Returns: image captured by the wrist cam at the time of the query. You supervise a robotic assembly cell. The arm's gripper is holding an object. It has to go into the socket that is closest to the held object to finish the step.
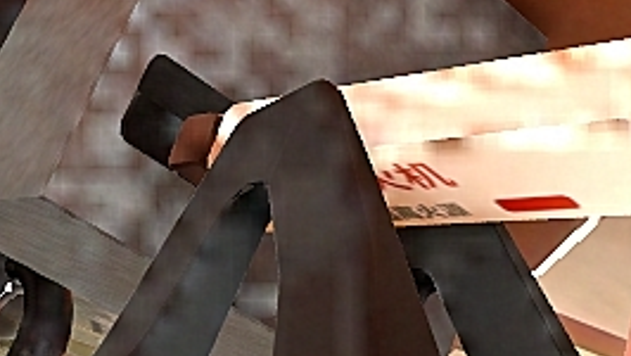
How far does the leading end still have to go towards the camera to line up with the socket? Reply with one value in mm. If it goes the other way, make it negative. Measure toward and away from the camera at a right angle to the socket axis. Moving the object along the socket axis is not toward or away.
0.2

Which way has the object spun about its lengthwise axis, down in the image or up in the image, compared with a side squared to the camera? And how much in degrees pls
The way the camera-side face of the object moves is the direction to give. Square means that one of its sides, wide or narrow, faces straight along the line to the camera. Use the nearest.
Up, 32°

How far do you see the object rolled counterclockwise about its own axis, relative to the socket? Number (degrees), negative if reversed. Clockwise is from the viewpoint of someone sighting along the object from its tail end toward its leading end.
1

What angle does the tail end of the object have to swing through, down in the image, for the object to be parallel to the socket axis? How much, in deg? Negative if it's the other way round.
0

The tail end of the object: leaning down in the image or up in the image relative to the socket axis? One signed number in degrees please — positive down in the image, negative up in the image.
0

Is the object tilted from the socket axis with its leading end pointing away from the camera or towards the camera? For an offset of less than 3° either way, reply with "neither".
Towards
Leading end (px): (218, 174)
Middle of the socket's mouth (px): (201, 134)
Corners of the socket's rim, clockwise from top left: (156, 47), (279, 133), (244, 217), (114, 134)
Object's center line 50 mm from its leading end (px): (510, 143)
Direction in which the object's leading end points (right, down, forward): [-0.70, 0.13, 0.70]
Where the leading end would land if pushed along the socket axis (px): (206, 175)
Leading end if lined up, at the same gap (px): (213, 132)
